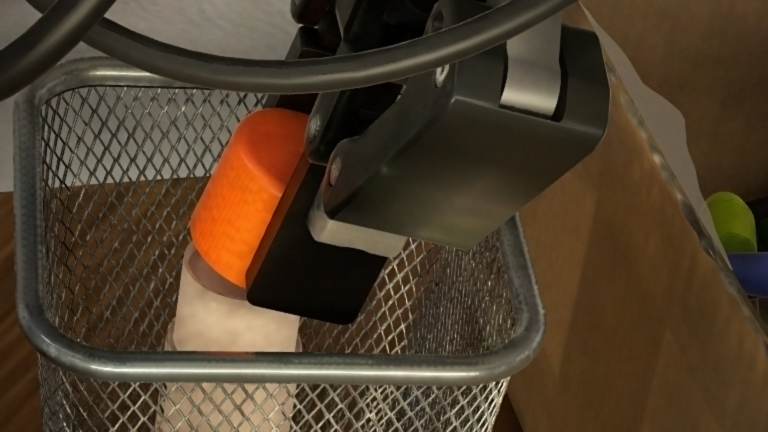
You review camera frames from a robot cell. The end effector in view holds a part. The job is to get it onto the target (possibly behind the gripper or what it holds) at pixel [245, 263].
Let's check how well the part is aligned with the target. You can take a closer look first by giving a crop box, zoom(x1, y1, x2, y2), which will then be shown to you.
zoom(120, 140, 390, 410)
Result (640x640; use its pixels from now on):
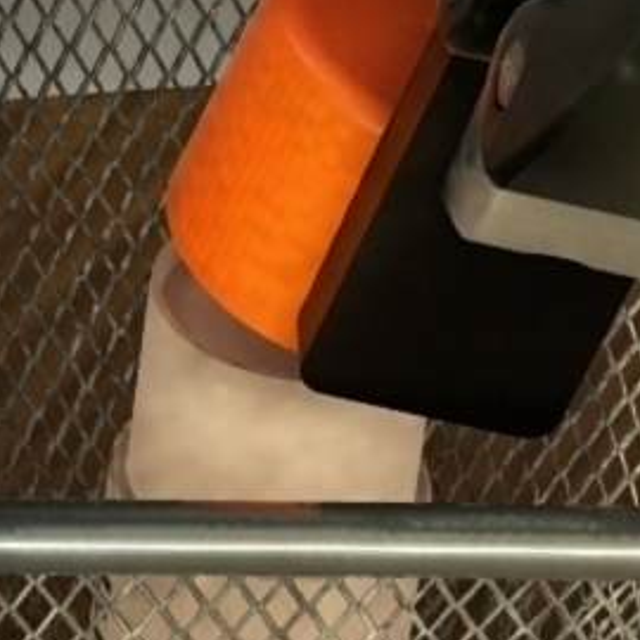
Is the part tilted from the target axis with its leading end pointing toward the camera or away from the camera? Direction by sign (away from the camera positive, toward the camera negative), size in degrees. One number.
4
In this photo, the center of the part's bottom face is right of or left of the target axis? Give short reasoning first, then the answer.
Leading end at (325, 250), target at (296, 291)
Gap along the axis ≈ 5.4 mm
Pushed straight on, it lands at (318, 304)
Its miss has a component of 23.1 px right
Scale that way ≈ 12.3 px/mm
Offset = 23.1 / 12.3 = 1.9 mm
Answer: Right
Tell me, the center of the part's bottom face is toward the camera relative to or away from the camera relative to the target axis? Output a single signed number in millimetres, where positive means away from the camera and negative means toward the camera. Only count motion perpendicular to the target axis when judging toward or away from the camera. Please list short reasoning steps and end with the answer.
Leading end at (325, 250), target at (296, 291)
Gap along the axis ≈ 5.4 mm
Pushed straight on, it lands at (318, 304)
Its miss has a component of 9.3 px toward the camera
Scale that way ≈ 7.22 px/mm
Offset = 9.3 / 7.22 = 1.3 mm
Answer: -1.3
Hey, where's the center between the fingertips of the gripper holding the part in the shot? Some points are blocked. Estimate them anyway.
(406, 247)
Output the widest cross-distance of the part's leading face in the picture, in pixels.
342 px
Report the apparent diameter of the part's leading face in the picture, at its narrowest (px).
209 px
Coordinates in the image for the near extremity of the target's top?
(285, 379)
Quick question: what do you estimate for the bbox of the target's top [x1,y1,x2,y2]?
[149, 205, 440, 380]
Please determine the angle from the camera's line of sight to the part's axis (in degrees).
52°
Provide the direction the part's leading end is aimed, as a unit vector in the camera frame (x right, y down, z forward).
[-0.39, 0.71, 0.59]
